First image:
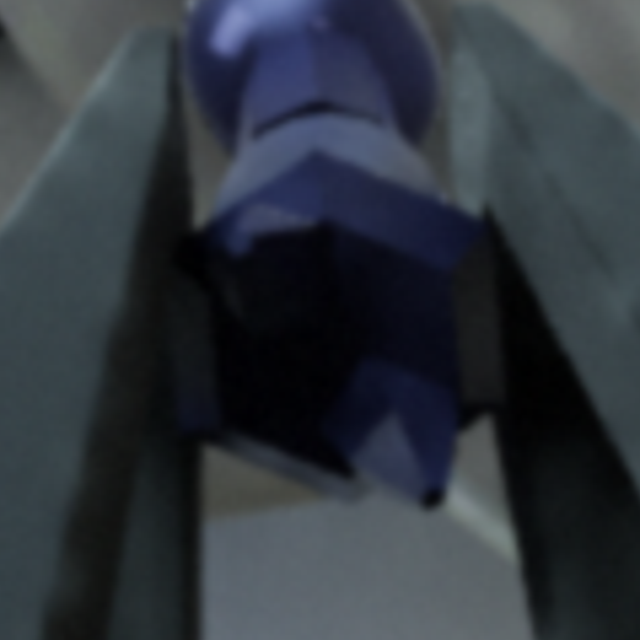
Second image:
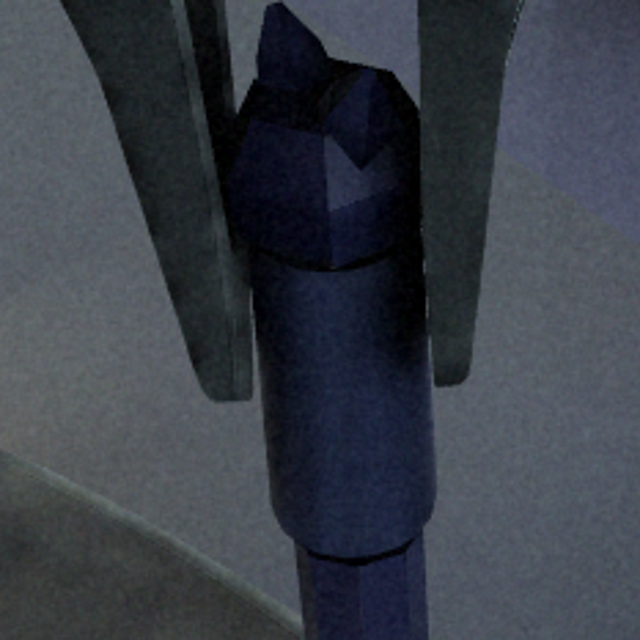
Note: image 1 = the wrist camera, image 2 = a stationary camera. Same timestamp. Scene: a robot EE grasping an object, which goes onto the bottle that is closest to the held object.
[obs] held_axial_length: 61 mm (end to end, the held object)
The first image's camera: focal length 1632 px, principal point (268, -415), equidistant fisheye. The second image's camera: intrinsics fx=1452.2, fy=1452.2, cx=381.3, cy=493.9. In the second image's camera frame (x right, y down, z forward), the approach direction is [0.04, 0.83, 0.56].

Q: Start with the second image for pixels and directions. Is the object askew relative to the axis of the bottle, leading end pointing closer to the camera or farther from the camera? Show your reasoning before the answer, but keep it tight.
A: Leading end at (354, 498)
50 mm back along its center line: (326, 140)
If it were straight, that would be at (328, 104)
The difference has a component of 28.8 px closer to the camera
At about 3.35 px/mm, that's 28.8 / 3.35 = 8.6 mm
Its rear end leans asin(8.6 / 50) = 10° that way, so its leading end points farther from the camera
Answer: Farther

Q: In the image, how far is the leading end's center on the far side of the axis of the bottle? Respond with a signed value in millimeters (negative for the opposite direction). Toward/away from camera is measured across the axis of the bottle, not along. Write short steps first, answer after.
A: The second image: leading end at (354, 498), bottle at (358, 527)
The first image: leading end at (329, 224), bottle at (322, 183)
Let g be the gap along the axis, d the offset away from the second image's camera, and s the offset to the right in the second image
s ≈ -0.2 mm
In the second image it looks 3.7 mm out along the axis: 0.82 g + 0.58 d = 3.7
In the first image it looks 3.8 mm out along the axis: 0.28 g + 0.96 d + 0.06 s = 3.8
Solving: g = 2.1 mm, d = 3.3 mm
Answer: 3.3

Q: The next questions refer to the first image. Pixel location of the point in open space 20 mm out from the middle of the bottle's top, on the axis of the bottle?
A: (325, 252)

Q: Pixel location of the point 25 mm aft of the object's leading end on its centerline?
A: (331, 268)

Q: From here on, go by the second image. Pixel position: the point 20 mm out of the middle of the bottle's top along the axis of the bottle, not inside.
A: (348, 386)

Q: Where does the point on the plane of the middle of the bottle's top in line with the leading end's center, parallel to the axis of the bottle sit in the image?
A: (355, 512)

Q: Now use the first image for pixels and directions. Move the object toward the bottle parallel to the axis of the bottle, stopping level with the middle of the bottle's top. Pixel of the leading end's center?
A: (328, 216)
